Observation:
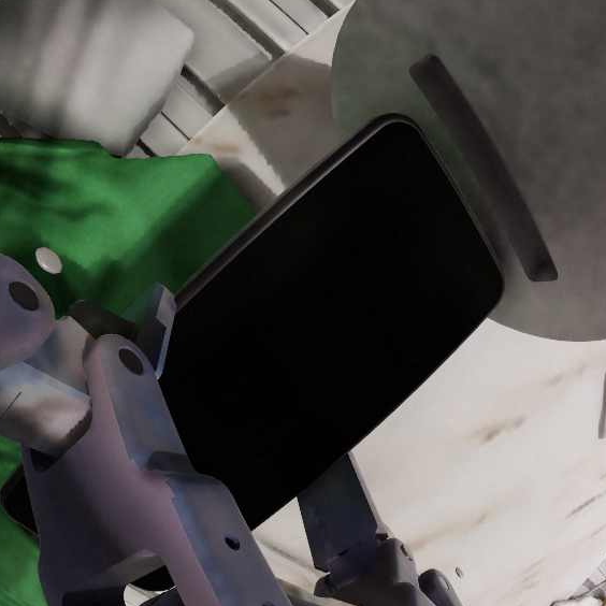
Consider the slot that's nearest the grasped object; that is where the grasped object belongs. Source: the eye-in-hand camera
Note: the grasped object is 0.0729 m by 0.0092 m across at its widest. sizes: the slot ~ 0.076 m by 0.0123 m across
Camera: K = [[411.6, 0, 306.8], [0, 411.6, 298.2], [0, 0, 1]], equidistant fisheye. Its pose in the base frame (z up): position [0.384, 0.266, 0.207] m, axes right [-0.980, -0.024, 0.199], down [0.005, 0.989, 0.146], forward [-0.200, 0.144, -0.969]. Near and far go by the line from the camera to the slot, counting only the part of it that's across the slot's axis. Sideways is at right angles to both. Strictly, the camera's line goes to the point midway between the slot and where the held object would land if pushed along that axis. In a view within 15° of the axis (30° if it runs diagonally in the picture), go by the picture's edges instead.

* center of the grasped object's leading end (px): [461, 202]
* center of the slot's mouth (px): [491, 174]
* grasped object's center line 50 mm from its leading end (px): [341, 317]
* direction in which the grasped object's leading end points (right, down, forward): [0.73, -0.68, 0.03]
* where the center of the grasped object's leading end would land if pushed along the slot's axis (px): [470, 194]
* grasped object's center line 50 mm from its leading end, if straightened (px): [350, 307]
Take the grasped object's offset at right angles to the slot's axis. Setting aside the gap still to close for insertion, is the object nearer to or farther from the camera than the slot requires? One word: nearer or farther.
farther
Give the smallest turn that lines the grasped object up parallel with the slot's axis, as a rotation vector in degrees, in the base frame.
[11, -12, -6]
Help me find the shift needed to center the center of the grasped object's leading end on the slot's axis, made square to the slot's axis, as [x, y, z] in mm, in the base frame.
[-0.2, -4.9, 11.2]
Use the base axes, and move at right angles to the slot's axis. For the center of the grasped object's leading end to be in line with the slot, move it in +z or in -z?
+z
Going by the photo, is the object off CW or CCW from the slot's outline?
It's off 9.9° CW.
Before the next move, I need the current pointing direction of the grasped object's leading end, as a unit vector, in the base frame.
[-0.73, -0.69, 0.02]
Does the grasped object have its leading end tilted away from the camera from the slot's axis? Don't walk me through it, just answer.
no
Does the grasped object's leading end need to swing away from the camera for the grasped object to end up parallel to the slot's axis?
yes
